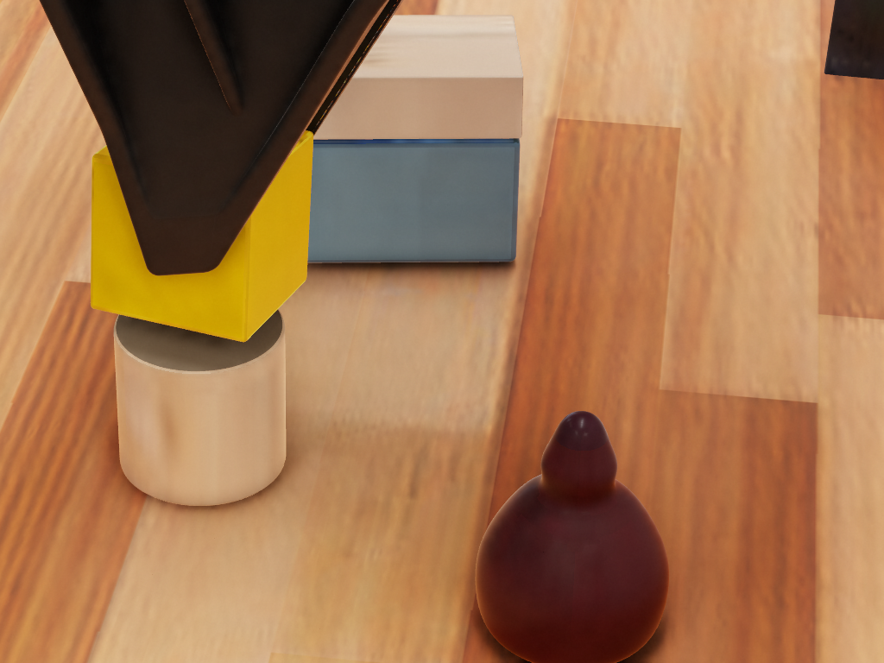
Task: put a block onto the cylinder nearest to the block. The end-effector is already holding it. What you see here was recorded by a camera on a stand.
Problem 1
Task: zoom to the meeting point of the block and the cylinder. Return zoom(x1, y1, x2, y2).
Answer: zoom(10, 210, 320, 520)
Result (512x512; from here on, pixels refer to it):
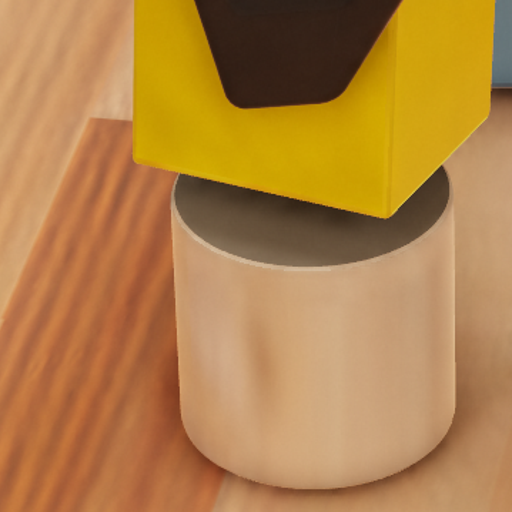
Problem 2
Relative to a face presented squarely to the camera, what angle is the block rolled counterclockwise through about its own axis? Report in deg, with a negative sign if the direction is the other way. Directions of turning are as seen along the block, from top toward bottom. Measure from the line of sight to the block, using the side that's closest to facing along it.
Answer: -24
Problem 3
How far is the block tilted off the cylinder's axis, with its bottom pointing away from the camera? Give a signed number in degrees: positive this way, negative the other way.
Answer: -6
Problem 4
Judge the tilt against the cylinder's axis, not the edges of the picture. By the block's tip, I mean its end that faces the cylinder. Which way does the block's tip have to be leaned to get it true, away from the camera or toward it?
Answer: Away
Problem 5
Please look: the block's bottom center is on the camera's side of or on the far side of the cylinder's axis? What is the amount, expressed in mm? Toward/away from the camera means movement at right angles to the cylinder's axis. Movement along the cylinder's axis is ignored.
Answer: camera's side, 0.5 mm
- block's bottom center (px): [313, 140]
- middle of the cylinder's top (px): [312, 189]
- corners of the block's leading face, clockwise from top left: [130, 165], [245, 63], [491, 116], [387, 223]
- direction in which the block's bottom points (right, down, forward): [-0.07, 0.89, 0.45]
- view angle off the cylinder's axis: 57°
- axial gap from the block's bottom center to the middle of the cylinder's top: 6.5 mm
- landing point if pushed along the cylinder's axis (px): [315, 191]
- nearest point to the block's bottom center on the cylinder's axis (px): [310, 138]
